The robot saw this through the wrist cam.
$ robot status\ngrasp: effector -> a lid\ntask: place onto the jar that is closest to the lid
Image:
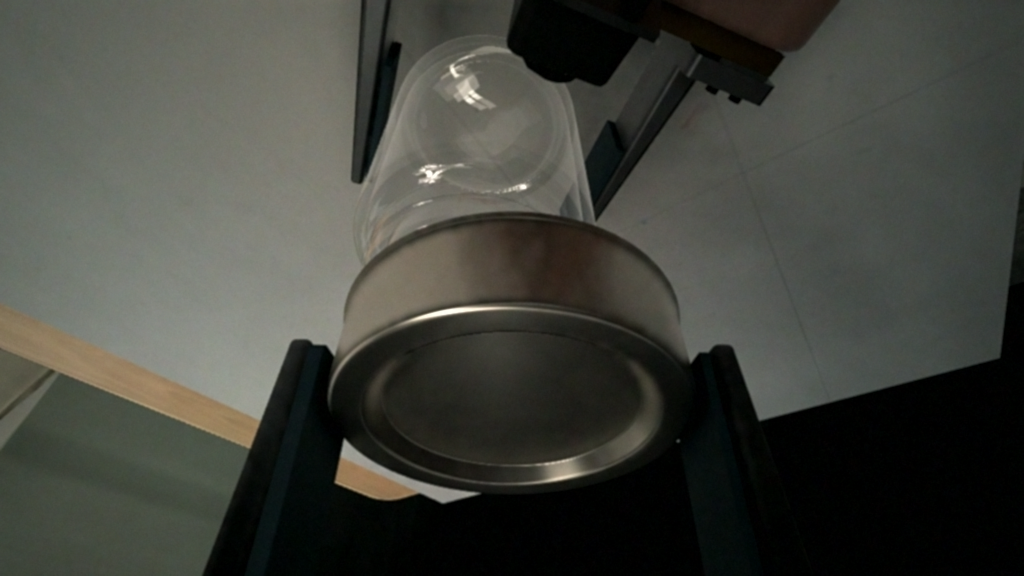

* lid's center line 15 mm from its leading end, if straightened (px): (511, 401)
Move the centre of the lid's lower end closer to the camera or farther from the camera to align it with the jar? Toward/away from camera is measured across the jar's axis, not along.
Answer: farther
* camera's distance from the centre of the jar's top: 13.0 cm
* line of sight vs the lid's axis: 52 deg
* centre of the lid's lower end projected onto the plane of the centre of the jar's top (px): (511, 275)
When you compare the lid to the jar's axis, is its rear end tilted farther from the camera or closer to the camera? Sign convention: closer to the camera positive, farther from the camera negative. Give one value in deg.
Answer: 1
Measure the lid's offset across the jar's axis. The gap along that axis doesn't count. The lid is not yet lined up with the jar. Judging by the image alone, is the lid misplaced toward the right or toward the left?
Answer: Toward the right
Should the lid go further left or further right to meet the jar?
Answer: left
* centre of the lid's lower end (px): (511, 342)
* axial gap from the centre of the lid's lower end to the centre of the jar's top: 21.5 mm
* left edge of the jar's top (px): (360, 302)
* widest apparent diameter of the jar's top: 222 px
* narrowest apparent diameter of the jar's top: 147 px
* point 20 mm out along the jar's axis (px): (466, 367)
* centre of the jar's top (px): (471, 306)
